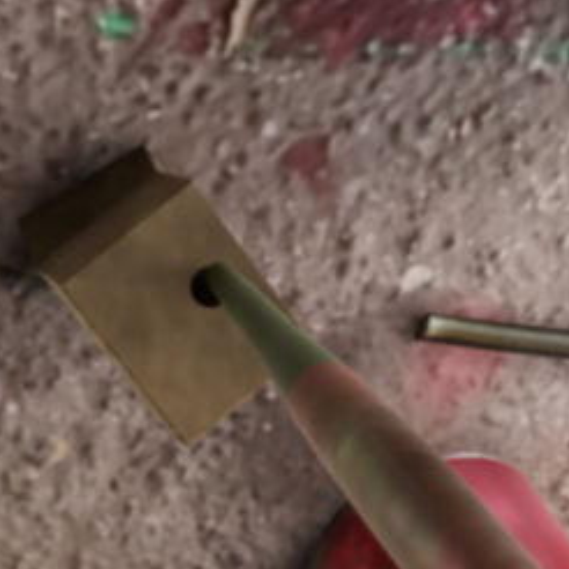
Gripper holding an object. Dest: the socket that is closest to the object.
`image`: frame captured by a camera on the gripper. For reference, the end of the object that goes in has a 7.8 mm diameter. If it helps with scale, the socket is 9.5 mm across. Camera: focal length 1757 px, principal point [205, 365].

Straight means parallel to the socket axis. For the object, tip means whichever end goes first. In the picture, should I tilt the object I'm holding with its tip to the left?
Yes

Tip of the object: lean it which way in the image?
Left

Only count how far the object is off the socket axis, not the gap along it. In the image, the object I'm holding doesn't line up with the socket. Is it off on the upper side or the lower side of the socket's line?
upper

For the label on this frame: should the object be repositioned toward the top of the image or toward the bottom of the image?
Bottom

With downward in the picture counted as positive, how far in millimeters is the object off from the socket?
-4 mm

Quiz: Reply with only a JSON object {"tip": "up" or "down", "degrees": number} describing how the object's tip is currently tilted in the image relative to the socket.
{"tip": "up", "degrees": 5}

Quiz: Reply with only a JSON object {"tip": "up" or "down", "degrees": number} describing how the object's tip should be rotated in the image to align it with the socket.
{"tip": "down", "degrees": 5}
